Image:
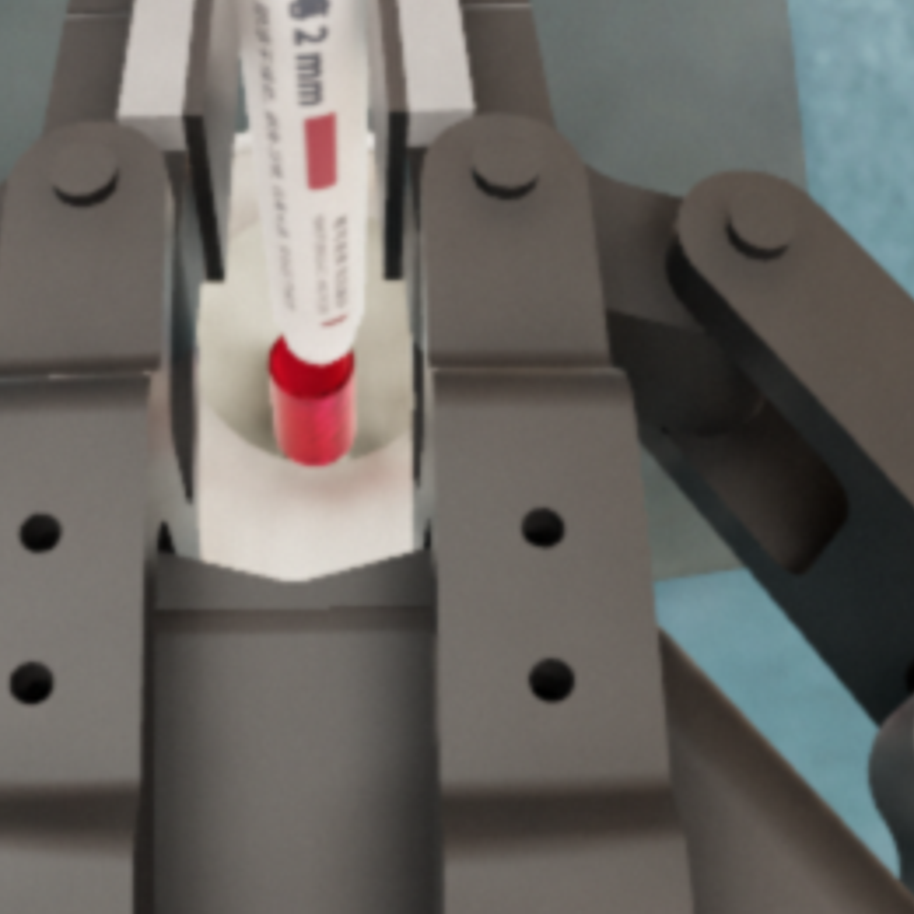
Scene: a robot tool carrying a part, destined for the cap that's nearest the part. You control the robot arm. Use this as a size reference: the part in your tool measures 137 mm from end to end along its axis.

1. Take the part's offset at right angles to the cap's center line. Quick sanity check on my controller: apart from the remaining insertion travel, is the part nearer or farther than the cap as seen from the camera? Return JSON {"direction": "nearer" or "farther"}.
{"direction": "nearer"}
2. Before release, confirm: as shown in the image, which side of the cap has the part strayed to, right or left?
Right
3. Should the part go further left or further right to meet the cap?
left
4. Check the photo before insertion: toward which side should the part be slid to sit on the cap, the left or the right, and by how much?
The left, 1.8 mm
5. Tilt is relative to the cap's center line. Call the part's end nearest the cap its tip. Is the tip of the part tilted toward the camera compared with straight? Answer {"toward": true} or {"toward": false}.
{"toward": false}
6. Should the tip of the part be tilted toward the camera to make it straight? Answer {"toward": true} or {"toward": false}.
{"toward": true}
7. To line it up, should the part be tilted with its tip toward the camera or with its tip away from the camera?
Tilt it 7° with its tip toward the camera.
